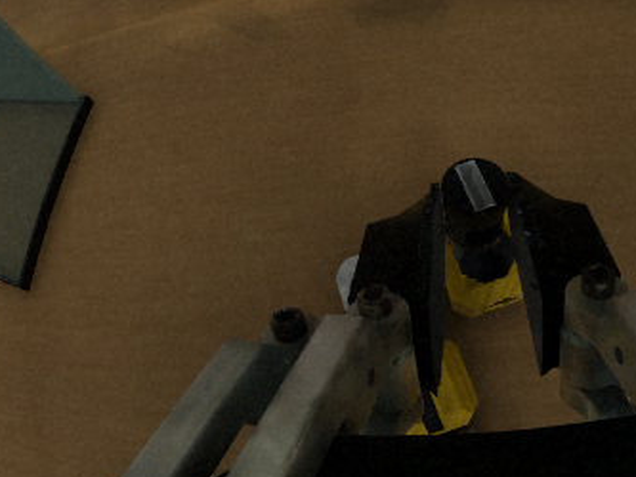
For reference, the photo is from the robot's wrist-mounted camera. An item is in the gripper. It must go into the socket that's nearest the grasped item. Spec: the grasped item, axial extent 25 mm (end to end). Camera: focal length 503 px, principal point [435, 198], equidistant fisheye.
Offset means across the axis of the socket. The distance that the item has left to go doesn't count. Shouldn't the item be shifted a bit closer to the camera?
Yes
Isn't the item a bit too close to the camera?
No
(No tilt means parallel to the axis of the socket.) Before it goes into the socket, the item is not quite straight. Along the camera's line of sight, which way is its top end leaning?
Away from the camera
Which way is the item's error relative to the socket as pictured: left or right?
Left
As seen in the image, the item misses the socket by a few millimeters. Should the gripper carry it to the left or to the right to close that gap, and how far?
To the right, 4.1 mm
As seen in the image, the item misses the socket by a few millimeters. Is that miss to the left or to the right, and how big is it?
To the left, 4.1 mm
